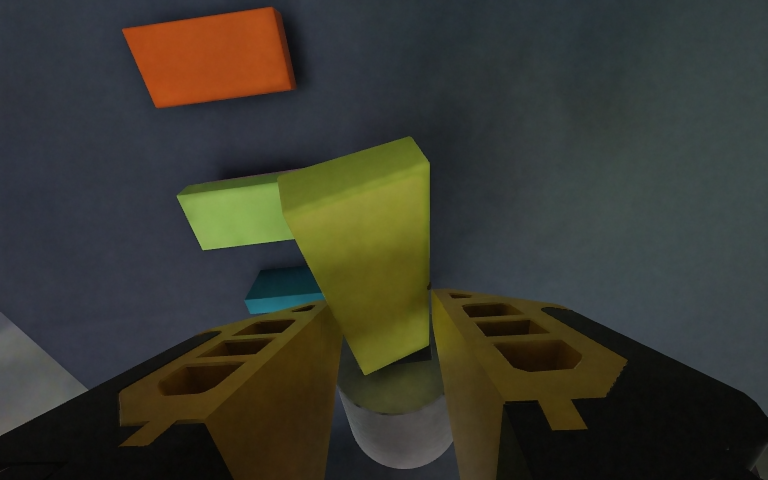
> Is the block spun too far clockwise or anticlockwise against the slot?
anticlockwise
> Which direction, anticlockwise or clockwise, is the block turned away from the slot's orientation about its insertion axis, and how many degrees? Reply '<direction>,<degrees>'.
anticlockwise,18
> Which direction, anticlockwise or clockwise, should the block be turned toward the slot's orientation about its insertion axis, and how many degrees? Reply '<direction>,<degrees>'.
clockwise,18
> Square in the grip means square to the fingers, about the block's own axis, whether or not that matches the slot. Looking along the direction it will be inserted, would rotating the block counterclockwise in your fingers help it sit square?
No
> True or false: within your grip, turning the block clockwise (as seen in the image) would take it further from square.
False
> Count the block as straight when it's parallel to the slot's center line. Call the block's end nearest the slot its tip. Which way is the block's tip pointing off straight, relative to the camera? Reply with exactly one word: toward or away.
away
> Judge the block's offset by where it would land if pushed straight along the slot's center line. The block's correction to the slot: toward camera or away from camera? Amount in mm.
Away from camera, 4.4 mm.
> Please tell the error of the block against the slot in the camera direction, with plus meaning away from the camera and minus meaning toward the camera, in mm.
-4.4 mm
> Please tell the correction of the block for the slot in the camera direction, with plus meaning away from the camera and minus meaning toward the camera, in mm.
+4.4 mm
